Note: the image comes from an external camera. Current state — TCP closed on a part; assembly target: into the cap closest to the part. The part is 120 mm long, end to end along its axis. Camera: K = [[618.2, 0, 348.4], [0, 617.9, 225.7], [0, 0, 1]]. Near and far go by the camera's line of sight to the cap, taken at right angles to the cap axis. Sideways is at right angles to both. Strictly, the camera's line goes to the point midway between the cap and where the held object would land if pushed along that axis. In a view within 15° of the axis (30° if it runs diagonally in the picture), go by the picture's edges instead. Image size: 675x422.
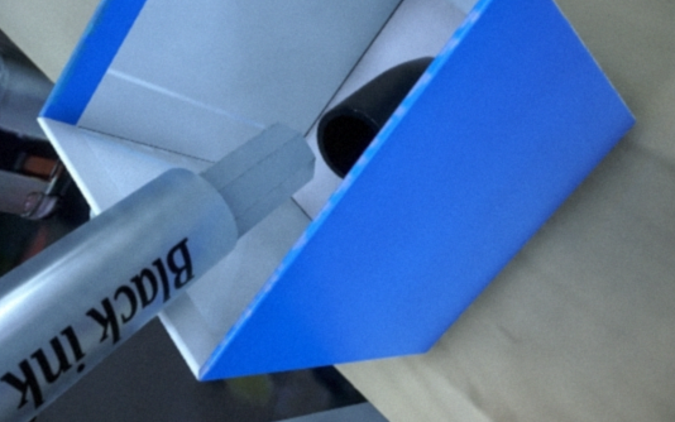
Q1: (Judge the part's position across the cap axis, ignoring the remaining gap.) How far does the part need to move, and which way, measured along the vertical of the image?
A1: 8.6 mm toward the bottom

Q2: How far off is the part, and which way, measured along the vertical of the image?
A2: 8.6 mm toward the top

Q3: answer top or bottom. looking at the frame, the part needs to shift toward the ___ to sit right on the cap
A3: bottom

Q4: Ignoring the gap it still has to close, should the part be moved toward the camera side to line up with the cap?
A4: Yes

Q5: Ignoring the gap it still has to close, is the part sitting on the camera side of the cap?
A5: No

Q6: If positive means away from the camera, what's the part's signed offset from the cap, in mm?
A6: +1.8 mm

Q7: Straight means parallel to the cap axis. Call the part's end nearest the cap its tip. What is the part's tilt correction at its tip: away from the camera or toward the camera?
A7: The tip needs 3° away from the camera.

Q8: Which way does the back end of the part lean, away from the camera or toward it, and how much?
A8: Away from the camera, 3 degrees.
